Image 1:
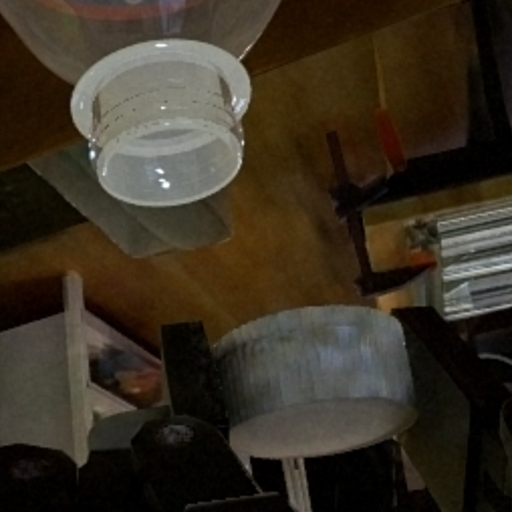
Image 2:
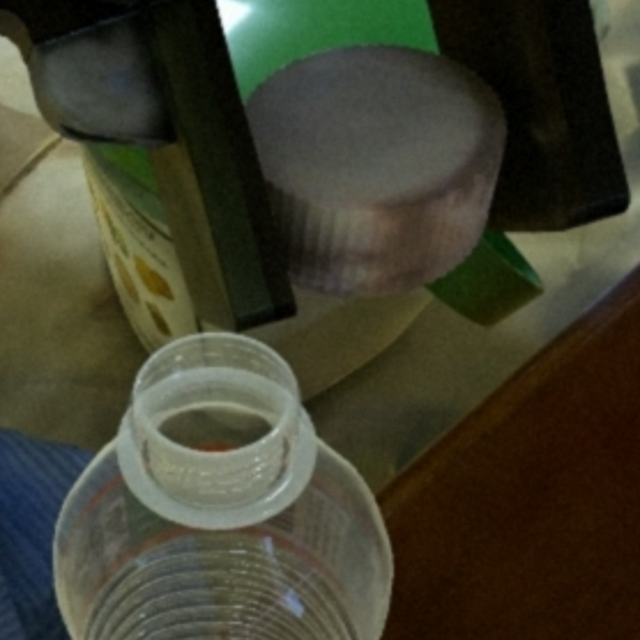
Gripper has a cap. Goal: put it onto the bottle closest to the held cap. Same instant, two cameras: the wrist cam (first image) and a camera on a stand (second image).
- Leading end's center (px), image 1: [304, 344]
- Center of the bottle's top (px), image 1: [169, 168]
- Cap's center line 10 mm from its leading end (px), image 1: [314, 403]
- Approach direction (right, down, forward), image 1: [-0.08, -0.89, 0.44]
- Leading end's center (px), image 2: [354, 210]
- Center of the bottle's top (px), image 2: [213, 393]
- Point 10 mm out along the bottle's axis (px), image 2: [213, 353]
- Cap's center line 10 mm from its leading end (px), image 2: [363, 150]
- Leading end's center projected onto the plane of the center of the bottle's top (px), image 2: [331, 370]
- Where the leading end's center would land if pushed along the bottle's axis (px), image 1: [271, 166]
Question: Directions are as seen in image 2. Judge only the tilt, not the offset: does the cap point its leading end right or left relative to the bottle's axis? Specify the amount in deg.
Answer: 0°
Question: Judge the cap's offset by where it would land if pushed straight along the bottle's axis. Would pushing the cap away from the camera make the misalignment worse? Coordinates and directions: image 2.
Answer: Yes
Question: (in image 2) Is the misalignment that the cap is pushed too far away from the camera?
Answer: Yes
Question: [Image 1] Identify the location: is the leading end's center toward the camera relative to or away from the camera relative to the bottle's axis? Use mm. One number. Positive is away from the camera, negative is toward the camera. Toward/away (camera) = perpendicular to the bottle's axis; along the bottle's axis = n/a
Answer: 5
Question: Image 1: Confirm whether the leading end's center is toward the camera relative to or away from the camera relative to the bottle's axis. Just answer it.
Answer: Away
